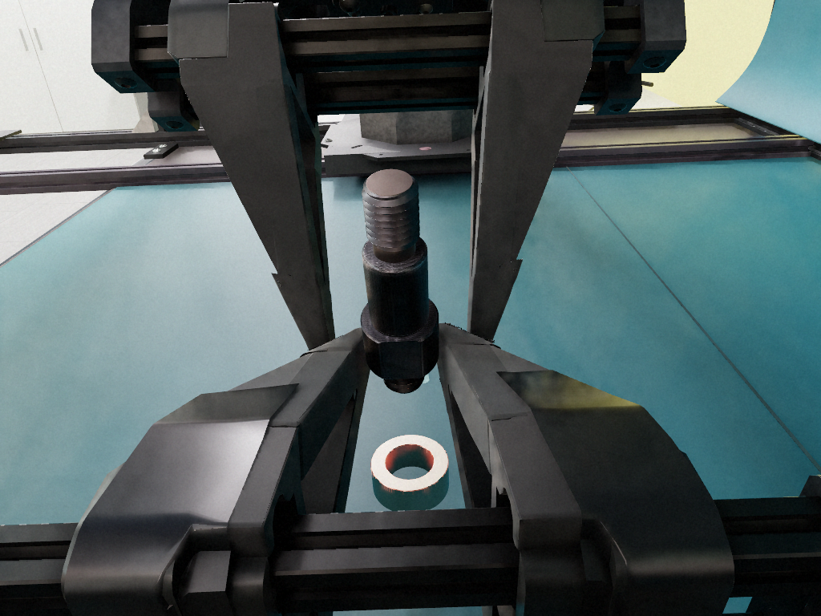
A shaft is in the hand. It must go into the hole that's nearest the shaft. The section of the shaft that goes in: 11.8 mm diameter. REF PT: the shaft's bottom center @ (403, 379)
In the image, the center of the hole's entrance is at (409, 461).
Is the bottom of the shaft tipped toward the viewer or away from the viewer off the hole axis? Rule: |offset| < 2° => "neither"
Away
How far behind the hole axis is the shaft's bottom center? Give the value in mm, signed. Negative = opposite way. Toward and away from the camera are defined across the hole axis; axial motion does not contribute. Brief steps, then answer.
Bottom at (403, 379), hole at (409, 461)
Gap along the axis ≈ 34.3 mm
Pushed straight in, it lands at (409, 466)
Its miss has a component of 5.4 px toward the viewer
Scale that way ≈ 2.29 px/mm
Offset = 5.4 / 2.29 = 2.4 mm
=> -2.4
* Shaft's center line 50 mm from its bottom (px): (393, 244)
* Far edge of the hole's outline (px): (408, 444)
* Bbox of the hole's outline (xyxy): [385, 444, 433, 479]
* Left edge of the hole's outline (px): (385, 462)
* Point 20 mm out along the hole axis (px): (406, 412)
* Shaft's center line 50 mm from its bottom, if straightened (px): (392, 214)
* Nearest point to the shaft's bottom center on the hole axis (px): (404, 374)
